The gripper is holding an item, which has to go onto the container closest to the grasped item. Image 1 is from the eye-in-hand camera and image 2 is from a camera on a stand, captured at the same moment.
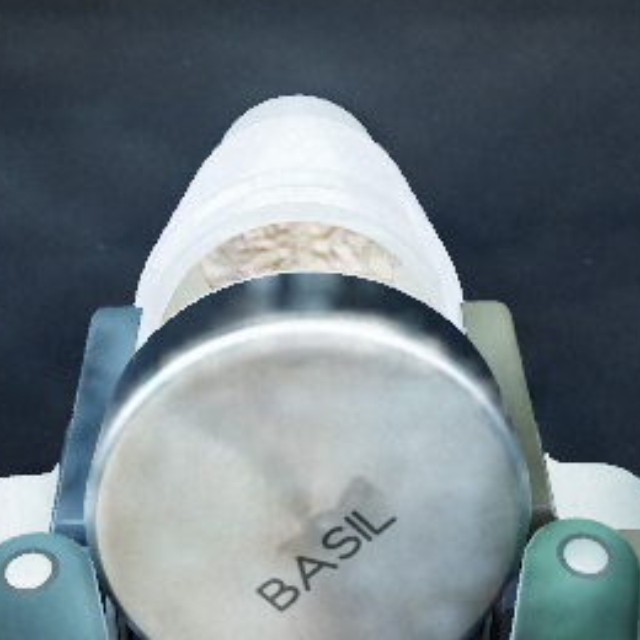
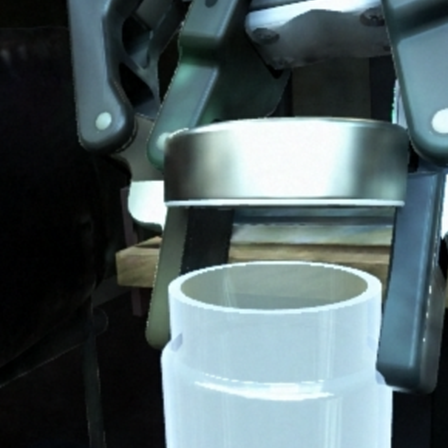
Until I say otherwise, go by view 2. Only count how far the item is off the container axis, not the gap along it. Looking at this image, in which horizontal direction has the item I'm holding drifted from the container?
To the right.
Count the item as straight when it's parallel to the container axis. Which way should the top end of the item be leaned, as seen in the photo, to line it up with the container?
Left
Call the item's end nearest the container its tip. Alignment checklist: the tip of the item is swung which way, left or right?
left
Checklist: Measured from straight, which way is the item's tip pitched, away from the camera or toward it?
The tip is pitched 9° toward the camera.
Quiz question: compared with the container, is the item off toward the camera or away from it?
Away from it
